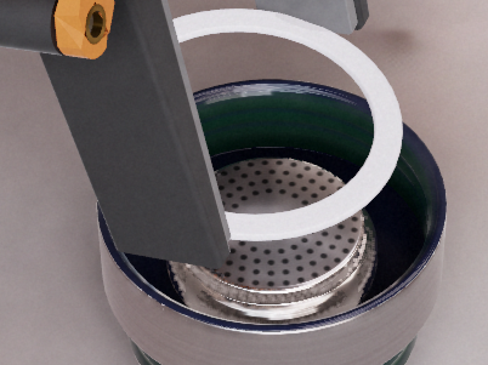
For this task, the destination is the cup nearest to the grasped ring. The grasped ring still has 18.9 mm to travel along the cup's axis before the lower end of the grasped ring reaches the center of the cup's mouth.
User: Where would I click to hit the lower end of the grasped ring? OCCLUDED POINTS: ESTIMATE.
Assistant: (246,122)
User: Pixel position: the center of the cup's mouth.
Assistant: (271,197)
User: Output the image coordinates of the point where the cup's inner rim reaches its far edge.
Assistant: (269,83)
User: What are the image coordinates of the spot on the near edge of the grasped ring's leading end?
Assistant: (246,242)
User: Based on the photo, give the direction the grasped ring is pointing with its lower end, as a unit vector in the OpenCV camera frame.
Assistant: [-0.06, 0.67, 0.74]
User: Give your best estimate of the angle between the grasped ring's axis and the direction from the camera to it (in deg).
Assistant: 43°
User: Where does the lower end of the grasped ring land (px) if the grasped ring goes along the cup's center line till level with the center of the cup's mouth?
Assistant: (247,192)
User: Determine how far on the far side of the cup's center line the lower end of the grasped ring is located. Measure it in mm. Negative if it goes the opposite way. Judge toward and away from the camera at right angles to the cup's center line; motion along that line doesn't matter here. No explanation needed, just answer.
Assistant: 1
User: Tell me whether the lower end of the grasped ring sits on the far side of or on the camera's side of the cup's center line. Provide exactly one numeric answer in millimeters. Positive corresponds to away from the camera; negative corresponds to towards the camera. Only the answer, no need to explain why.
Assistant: 1
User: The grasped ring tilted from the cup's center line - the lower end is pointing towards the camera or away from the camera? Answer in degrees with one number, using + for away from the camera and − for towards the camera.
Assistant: 3
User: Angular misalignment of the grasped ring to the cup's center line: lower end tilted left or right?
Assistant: Left
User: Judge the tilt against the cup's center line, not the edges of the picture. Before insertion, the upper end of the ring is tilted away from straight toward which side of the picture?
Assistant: Right
